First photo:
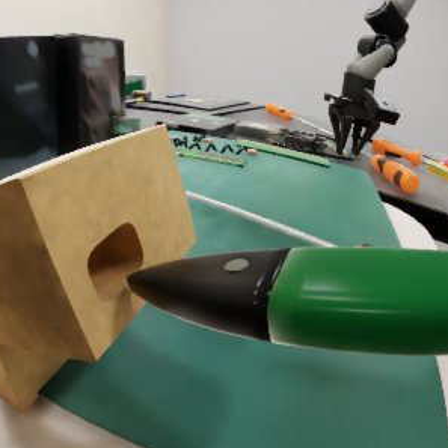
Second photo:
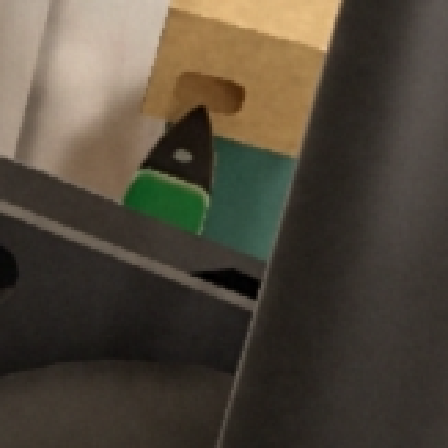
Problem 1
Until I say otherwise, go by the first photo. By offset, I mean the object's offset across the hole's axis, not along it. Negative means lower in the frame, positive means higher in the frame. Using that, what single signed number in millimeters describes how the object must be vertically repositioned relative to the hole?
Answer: +5 mm
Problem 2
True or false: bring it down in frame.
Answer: False
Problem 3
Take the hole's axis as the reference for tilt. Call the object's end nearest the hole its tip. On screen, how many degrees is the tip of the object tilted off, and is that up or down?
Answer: 3.8°, up
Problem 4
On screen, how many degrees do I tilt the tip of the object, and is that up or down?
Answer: 3.8°, down
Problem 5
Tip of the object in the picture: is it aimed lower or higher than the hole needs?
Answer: higher
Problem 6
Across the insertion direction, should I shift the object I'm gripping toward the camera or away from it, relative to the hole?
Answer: I should shift it toward the camera.
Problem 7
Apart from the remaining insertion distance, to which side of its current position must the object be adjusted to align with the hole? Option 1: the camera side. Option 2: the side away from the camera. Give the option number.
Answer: 1
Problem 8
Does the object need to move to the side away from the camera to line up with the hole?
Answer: No
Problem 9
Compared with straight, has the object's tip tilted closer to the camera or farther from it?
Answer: Farther from the camera.
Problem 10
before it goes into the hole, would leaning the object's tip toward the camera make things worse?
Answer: no
